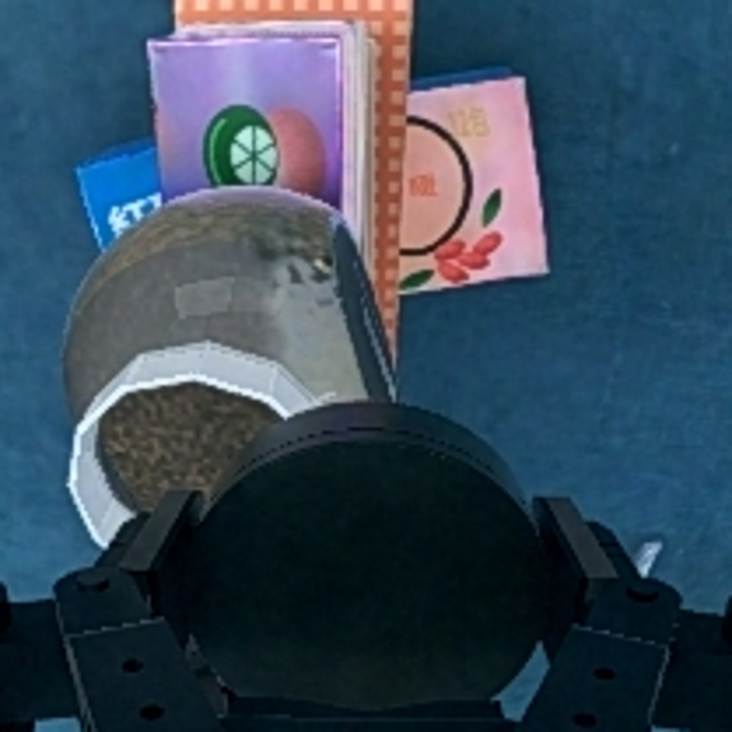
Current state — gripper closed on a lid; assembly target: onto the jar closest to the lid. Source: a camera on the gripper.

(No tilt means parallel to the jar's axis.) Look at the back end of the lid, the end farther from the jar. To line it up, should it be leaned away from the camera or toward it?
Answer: Away
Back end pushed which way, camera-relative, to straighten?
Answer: Away from the camera.
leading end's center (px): [367, 558]
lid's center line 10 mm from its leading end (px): [366, 588]
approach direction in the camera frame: [0.03, -0.53, 0.85]
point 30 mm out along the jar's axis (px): [169, 598]
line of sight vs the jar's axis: 39°
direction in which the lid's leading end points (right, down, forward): [0.03, -0.40, 0.92]
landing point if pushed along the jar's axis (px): [368, 511]
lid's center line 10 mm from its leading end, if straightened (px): [366, 594]
